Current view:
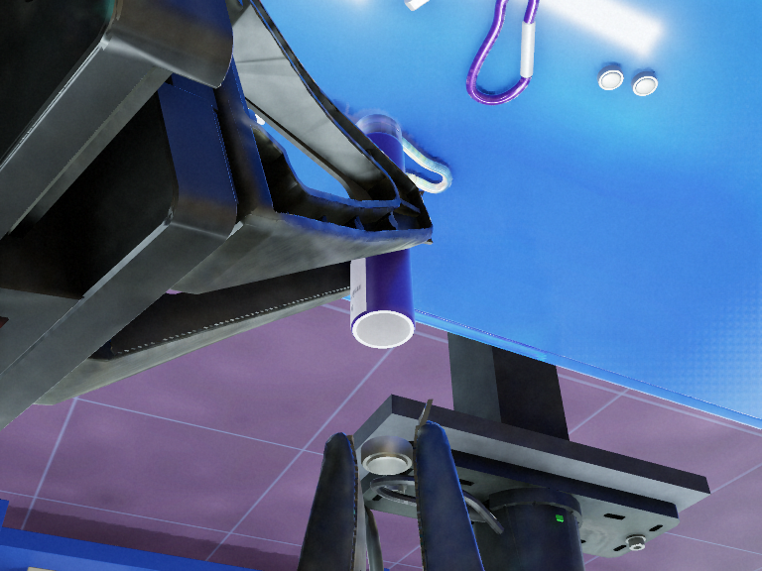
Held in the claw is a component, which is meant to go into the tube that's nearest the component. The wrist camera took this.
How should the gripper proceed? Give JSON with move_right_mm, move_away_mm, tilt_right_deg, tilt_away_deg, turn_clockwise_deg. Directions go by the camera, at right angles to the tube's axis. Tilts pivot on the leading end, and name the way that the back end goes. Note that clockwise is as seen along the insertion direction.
{"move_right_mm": -0.2, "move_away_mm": 6.6, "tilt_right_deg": 0, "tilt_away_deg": -1, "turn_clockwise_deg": 0}
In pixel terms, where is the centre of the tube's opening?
[383, 329]
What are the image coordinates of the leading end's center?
[386, 447]
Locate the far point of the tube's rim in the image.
[383, 345]
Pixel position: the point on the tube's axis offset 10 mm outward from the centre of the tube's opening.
[384, 371]
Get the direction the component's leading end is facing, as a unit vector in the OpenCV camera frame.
[-0.02, -0.77, 0.64]
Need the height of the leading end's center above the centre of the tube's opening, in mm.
30 mm
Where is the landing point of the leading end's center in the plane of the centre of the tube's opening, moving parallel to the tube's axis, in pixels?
[384, 308]
